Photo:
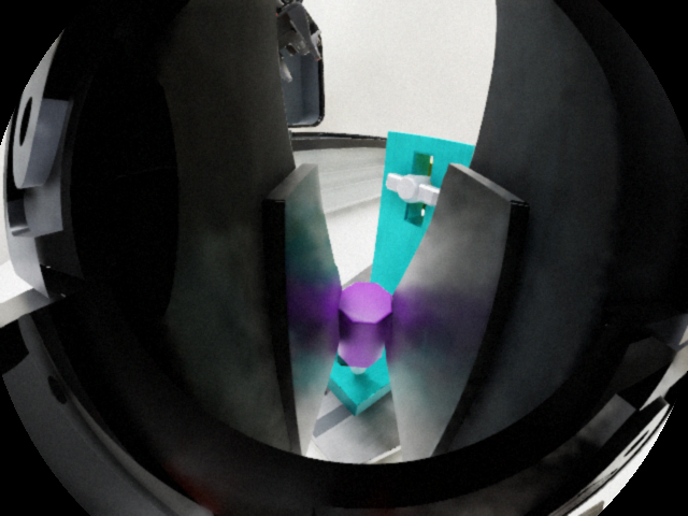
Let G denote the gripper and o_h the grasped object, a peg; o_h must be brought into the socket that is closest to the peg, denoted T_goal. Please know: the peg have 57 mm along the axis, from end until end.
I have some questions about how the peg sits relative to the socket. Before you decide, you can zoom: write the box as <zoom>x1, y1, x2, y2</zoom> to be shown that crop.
<zoom>300, 300, 420, 420</zoom>
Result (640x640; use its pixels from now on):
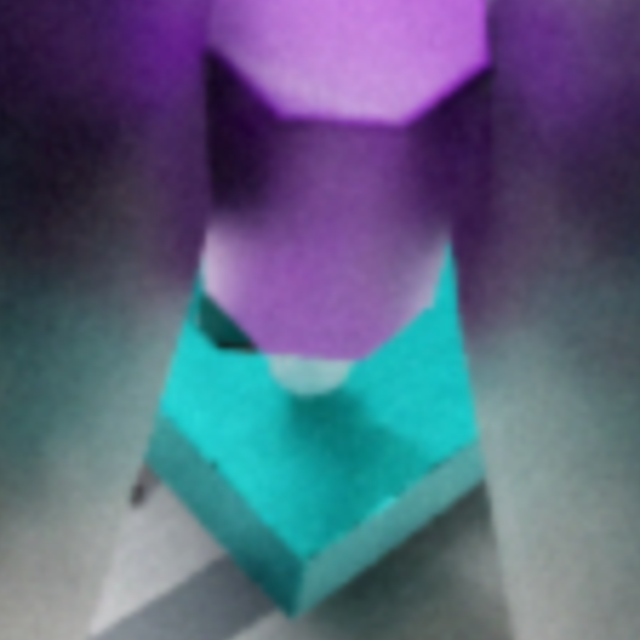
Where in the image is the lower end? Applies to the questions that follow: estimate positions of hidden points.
(307, 372)
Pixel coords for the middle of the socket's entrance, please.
(242, 308)
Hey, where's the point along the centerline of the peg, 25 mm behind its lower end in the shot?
(321, 252)
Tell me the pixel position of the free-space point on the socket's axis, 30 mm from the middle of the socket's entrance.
(264, 98)
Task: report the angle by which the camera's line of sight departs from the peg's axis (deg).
23
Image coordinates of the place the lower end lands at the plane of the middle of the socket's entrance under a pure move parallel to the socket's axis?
(304, 387)
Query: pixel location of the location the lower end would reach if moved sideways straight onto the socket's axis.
(244, 293)
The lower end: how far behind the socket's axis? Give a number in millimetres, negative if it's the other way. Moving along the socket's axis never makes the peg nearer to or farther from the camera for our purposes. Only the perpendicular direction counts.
-9
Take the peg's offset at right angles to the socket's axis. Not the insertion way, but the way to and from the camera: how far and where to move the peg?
9 mm farther from the camera
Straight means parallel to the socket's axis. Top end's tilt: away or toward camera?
toward
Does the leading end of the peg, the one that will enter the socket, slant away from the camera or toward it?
away
